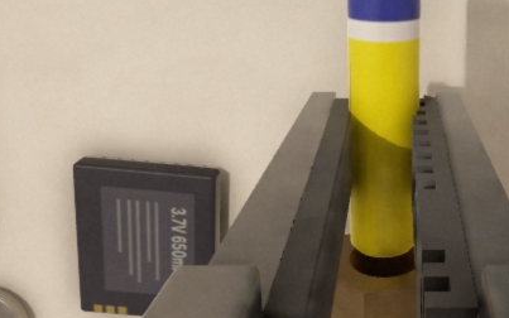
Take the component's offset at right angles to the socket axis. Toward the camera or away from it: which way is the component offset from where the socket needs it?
Away
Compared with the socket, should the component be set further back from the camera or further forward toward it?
Further forward
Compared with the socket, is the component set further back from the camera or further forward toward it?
Further back
